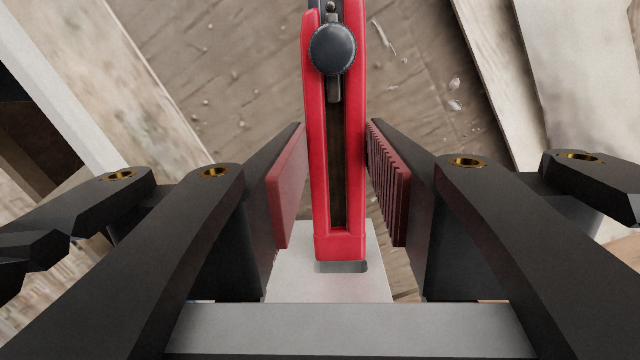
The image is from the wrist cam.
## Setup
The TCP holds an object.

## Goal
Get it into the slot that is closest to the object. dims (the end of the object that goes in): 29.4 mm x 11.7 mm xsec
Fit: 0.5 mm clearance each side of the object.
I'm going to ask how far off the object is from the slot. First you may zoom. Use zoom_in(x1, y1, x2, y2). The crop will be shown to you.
zoom_in(230, 50, 490, 310)
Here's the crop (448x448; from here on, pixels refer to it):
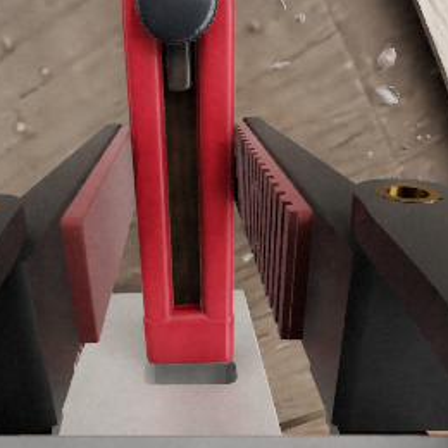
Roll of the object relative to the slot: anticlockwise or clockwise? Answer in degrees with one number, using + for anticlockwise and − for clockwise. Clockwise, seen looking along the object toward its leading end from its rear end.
+1.0
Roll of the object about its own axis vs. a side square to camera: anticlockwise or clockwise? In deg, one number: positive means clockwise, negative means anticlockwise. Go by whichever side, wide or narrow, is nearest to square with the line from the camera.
-0.3
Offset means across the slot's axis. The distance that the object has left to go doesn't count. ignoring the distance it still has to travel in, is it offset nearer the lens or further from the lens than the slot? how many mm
further from the lens, 6 mm
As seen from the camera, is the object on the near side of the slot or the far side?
far
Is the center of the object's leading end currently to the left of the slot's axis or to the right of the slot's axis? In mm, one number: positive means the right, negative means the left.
0
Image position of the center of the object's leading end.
(189, 357)
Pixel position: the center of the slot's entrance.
(189, 371)
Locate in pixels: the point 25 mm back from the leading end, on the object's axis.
(187, 292)
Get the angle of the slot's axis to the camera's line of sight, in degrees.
52.1
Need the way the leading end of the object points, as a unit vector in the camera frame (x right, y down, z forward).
[0.06, 0.94, 0.34]
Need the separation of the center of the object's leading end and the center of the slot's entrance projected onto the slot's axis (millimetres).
1
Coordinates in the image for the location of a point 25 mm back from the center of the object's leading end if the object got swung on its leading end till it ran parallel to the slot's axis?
(186, 291)
